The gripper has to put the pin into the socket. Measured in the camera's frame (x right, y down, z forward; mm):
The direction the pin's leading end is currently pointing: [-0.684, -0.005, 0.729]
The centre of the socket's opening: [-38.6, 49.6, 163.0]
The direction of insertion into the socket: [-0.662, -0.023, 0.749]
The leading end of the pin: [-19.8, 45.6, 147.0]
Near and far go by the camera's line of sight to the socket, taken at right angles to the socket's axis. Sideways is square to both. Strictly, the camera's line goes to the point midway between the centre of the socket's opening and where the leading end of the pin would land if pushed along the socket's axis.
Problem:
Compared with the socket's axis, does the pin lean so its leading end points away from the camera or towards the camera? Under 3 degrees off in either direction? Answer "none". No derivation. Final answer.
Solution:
none

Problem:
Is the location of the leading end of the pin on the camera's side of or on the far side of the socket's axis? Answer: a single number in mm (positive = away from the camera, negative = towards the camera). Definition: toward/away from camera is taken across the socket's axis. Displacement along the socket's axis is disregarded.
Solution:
0.5

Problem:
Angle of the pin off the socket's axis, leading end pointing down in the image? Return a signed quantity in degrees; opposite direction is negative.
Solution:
1.8

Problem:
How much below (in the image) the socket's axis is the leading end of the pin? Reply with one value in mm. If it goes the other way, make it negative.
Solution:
-5.7
